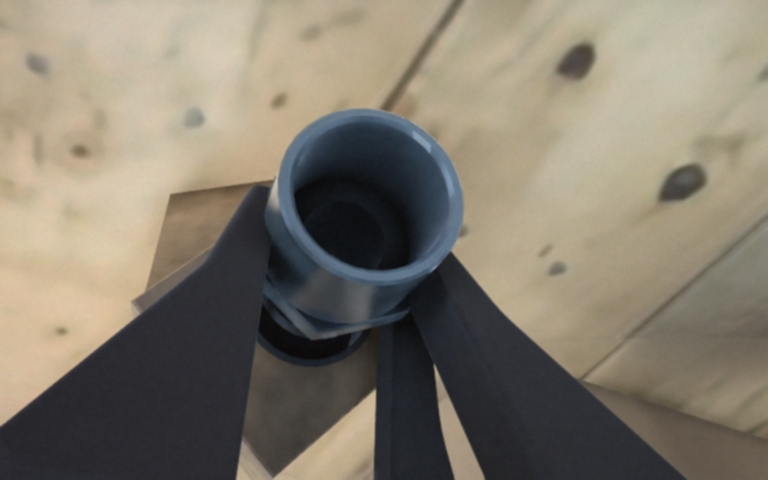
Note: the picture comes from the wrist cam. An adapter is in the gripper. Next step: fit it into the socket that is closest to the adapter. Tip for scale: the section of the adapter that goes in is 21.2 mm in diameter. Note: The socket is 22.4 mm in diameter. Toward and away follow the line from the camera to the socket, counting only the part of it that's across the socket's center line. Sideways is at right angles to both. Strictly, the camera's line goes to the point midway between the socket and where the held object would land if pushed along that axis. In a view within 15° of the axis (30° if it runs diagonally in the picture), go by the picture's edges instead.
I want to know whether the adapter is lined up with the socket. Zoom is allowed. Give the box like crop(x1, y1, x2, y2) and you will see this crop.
crop(170, 160, 480, 470)
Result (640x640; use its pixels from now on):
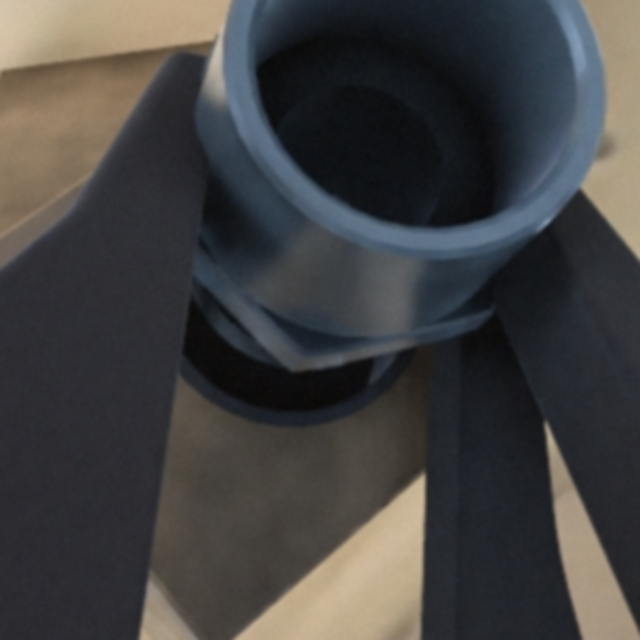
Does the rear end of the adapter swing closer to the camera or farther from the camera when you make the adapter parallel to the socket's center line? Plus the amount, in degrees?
farther, 1°
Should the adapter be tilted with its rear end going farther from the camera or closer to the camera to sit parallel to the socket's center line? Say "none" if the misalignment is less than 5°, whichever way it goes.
none
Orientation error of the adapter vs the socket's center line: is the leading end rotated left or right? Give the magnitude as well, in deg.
left, 1°
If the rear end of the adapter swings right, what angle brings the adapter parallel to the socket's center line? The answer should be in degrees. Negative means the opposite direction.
-1
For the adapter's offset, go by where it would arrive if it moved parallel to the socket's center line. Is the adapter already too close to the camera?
No
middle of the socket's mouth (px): (289, 286)
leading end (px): (300, 256)
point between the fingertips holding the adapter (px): (333, 142)
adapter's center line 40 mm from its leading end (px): (413, 79)
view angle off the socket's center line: 20°
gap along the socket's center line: 3 mm
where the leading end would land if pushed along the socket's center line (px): (294, 267)
